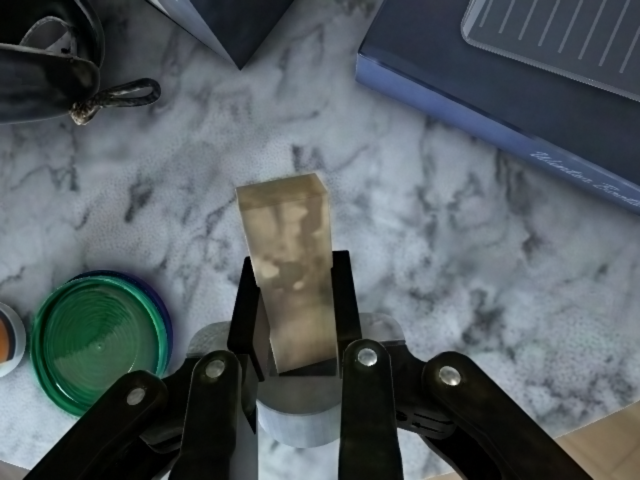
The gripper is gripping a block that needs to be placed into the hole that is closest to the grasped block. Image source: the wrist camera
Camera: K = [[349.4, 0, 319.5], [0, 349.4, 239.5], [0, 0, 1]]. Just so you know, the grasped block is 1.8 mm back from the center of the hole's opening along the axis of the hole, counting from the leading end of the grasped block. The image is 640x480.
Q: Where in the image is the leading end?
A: [304, 350]

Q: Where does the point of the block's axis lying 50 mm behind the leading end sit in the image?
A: [290, 257]

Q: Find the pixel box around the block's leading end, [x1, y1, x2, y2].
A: [272, 329, 339, 374]

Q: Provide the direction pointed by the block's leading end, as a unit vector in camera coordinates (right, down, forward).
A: [0.07, 0.81, 0.59]

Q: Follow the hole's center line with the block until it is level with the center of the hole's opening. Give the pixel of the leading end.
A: [305, 353]

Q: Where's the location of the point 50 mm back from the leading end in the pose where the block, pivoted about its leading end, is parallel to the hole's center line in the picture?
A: [287, 249]

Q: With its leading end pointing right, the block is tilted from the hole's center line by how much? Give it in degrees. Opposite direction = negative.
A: -1

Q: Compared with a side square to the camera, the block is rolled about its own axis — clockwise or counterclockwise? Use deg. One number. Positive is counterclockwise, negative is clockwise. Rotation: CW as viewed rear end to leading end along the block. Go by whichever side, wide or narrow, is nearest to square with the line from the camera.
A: 6

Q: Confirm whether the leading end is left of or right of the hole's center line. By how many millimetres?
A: right, 1 mm

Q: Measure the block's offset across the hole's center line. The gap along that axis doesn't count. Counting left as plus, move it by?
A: 1 mm

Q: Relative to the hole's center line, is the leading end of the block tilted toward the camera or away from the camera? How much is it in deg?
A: away, 5 degrees

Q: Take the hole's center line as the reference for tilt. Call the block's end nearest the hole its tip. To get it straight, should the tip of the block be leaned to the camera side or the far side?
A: Lean it 5° to the camera side.

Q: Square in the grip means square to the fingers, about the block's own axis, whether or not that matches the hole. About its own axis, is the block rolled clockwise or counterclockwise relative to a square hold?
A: counterclockwise

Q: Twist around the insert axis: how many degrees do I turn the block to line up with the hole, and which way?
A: 19°, clockwise

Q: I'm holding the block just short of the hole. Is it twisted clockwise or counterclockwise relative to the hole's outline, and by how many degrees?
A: Counterclockwise, 19 degrees.

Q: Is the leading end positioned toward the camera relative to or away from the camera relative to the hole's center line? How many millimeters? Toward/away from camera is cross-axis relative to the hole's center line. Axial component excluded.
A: away, 3 mm

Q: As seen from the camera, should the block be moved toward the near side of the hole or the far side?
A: near

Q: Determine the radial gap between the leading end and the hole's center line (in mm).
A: 3 mm
